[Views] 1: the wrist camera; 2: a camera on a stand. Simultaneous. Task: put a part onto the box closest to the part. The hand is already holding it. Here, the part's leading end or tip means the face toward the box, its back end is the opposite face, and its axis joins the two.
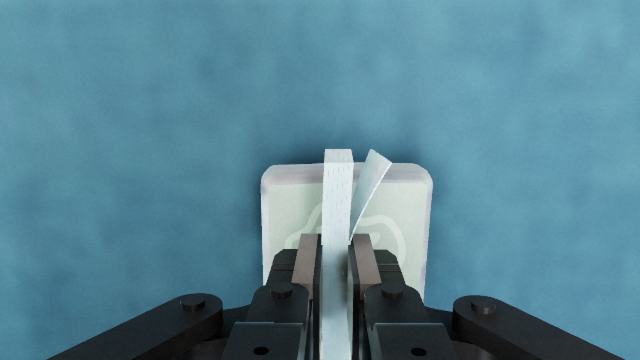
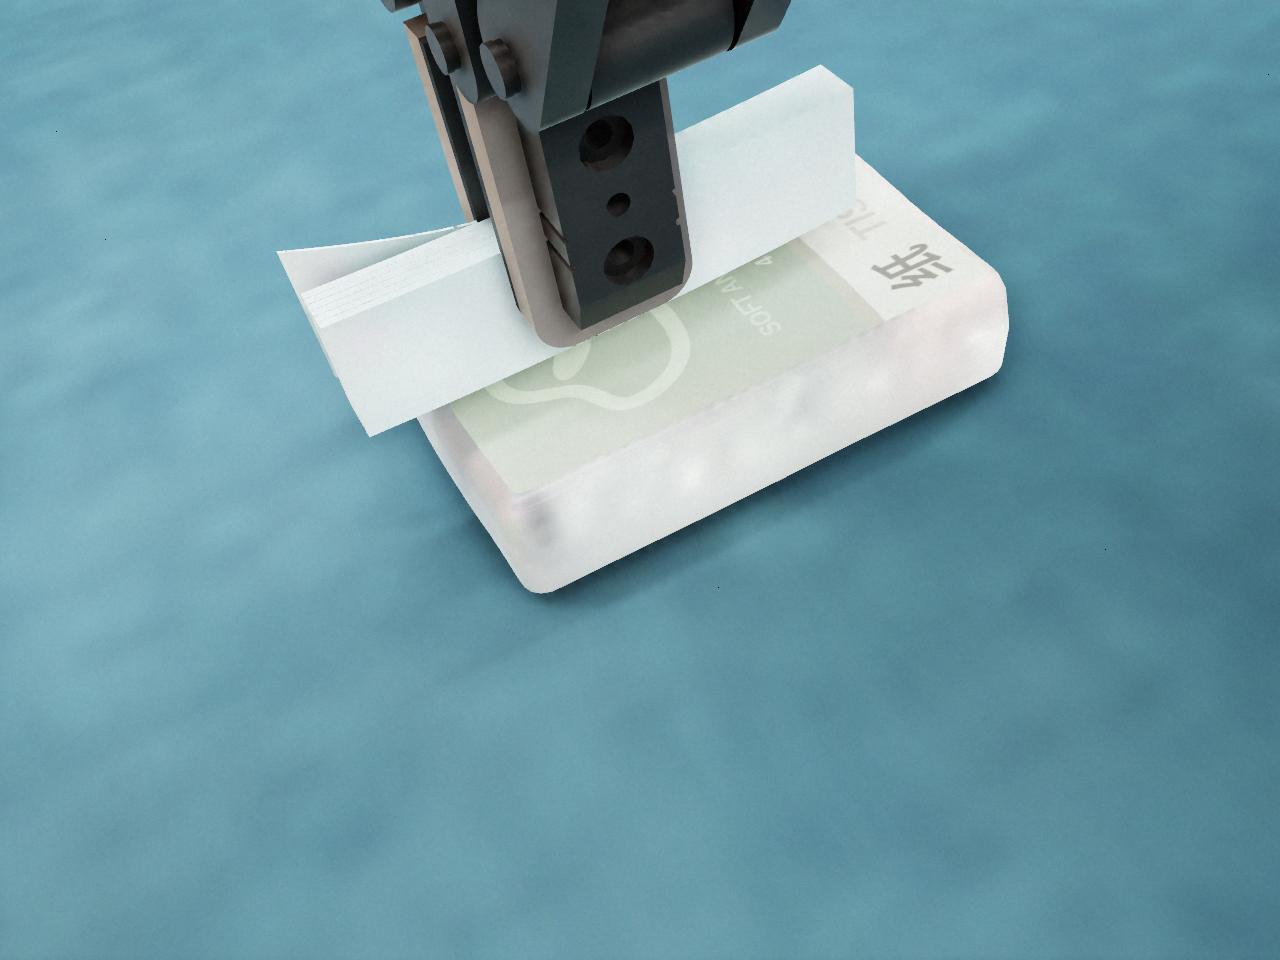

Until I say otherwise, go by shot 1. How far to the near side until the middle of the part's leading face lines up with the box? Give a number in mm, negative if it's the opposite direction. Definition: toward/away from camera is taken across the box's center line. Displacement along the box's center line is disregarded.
-11.1
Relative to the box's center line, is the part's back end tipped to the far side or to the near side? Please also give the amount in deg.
1.4 degrees to the near side
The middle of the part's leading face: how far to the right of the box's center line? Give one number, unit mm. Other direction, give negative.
-0.3
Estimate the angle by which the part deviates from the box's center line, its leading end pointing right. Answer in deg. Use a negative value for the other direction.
1.4
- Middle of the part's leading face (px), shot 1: x=341, y=264
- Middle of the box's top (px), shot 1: x=346, y=290
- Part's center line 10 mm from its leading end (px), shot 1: x=342, y=277
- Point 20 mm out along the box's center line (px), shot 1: x=350, y=323
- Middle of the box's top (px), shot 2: x=674, y=279
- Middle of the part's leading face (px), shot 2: x=606, y=297
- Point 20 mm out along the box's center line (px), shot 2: x=654, y=157
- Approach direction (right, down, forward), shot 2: [0.15, 0.68, 0.72]
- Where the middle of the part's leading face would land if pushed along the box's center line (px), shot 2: x=610, y=316
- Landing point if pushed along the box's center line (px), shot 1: x=341, y=259
